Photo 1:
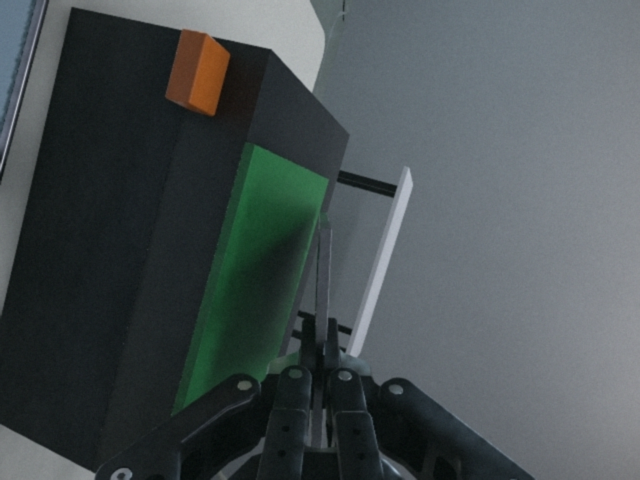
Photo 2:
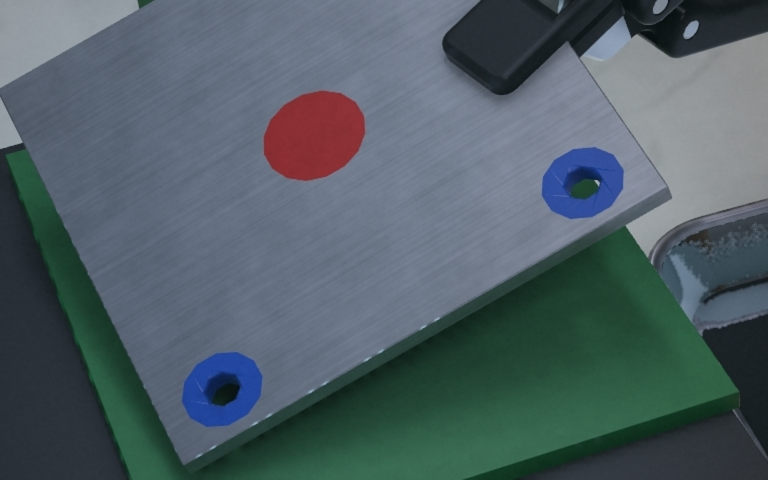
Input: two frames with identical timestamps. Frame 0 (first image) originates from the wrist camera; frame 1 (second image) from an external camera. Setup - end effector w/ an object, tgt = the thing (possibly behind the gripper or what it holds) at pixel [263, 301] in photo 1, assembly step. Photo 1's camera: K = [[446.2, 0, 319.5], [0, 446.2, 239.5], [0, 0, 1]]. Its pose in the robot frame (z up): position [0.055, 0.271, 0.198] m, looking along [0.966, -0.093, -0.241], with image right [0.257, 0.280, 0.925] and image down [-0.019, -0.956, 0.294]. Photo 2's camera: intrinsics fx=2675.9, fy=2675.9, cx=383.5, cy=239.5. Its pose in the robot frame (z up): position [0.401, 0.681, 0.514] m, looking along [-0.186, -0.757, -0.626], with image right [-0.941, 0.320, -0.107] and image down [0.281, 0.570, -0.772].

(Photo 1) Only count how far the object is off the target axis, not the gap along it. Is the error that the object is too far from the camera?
Yes

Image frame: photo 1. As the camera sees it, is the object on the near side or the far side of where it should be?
the far side

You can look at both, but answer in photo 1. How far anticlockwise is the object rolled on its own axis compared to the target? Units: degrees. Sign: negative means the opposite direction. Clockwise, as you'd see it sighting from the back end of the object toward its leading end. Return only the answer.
3

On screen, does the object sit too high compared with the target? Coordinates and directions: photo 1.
No

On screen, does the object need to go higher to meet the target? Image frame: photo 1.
Yes

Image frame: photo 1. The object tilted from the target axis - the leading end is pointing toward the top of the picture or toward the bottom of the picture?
Down

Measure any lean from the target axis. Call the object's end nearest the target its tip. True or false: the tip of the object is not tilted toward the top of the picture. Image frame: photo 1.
True

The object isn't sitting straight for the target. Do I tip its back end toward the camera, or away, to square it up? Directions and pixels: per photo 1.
Toward
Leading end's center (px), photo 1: x=314, y=324
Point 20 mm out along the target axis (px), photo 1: x=294, y=312
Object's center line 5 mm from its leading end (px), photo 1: x=323, y=325
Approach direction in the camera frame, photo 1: [-0.92, -0.29, 0.24]
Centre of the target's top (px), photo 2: x=343, y=263
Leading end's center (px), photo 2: x=320, y=147
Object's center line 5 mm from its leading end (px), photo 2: x=314, y=135
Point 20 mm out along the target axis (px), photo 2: x=333, y=197
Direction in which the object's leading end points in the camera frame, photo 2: [0.27, 0.51, 0.82]
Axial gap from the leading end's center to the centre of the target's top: 33 mm
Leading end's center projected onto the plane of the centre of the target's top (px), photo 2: x=337, y=257
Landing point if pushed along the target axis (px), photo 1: x=262, y=305
